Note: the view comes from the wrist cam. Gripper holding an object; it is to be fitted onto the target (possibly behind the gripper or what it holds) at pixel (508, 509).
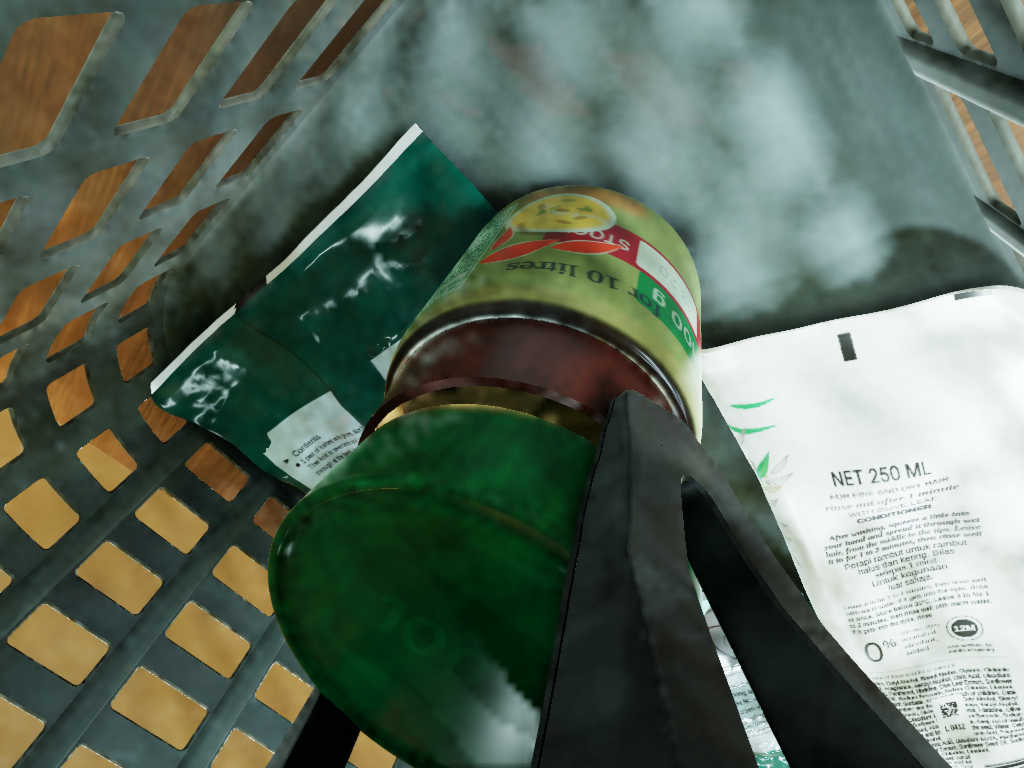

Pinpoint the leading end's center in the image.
(504, 571)
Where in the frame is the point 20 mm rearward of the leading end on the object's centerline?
(456, 665)
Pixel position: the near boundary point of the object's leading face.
(557, 423)
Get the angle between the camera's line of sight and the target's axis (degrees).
51°
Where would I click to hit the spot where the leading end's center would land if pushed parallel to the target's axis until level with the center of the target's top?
(516, 530)
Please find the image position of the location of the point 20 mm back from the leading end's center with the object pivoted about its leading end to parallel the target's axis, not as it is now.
(470, 681)
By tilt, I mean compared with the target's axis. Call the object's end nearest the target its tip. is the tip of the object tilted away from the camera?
yes
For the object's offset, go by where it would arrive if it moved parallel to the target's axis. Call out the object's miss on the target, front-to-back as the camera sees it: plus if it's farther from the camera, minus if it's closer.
+5 mm
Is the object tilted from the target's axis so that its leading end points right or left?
Right
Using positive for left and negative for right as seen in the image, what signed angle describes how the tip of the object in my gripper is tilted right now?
-8°
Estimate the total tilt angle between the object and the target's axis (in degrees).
11°
